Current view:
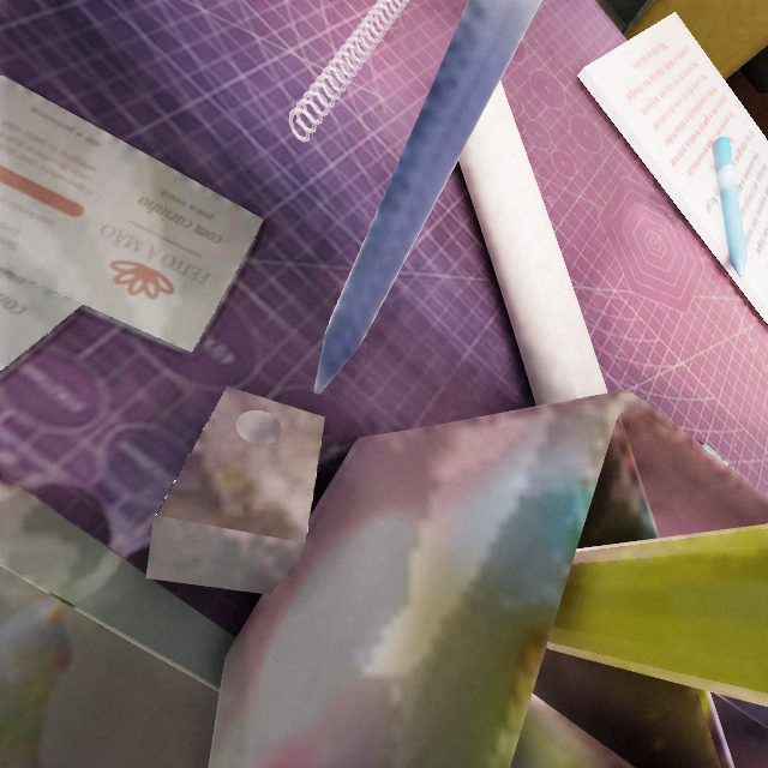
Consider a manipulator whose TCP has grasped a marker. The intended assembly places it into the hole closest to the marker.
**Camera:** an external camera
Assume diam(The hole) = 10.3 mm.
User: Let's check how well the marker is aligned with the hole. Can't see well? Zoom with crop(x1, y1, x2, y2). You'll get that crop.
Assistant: crop(170, 270, 400, 500)
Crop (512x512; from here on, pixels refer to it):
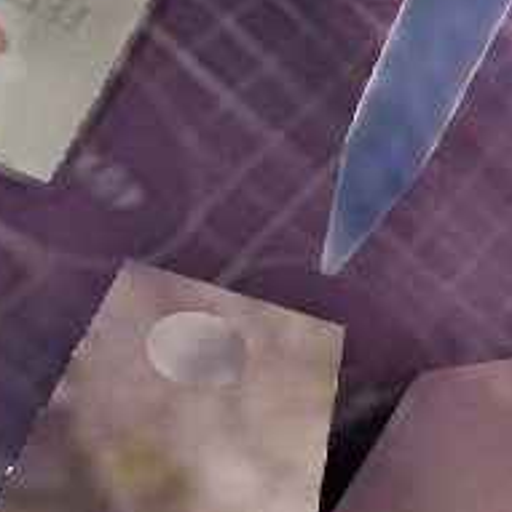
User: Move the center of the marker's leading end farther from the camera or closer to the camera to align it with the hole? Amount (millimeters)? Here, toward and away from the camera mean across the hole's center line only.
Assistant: farther, 0.5 mm
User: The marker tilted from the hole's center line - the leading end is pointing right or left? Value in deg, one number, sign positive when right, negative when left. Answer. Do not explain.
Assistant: 0
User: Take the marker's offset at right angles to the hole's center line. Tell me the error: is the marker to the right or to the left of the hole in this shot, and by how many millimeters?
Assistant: To the right, 8.5 millimeters
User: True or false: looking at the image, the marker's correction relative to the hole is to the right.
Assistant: False
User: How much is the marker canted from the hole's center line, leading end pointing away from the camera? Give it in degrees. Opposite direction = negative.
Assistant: 1
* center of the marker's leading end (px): [328, 269]
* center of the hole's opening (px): [199, 348]
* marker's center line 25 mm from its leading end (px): [436, 44]
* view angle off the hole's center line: 41°
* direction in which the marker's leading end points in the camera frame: [-0.44, 0.70, 0.56]
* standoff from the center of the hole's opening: 17.1 mm
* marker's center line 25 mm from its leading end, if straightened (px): [438, 43]
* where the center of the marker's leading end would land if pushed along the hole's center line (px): [274, 379]
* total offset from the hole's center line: 8.5 mm
